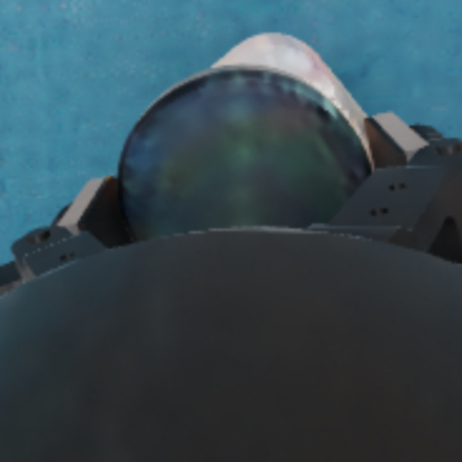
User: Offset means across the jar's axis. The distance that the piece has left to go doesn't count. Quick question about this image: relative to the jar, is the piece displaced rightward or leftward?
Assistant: It's displaced leftward.
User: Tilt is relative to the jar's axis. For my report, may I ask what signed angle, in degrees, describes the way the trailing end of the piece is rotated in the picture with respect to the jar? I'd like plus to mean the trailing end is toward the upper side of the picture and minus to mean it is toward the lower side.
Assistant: -8°
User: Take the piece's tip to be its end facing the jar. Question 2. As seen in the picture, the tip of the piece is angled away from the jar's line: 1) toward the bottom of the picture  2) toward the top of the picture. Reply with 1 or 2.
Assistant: 2
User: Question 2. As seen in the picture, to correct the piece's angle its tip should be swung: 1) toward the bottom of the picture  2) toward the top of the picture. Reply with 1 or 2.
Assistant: 1
